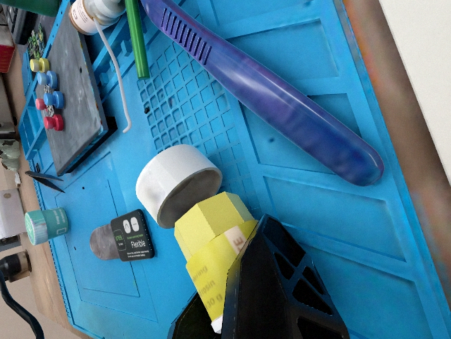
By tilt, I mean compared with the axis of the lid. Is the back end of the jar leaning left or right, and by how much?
Left, 11°
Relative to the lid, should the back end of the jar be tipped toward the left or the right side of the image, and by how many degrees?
Toward the right side, 11 degrees
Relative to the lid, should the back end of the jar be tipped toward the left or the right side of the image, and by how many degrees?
Toward the right side, 11 degrees
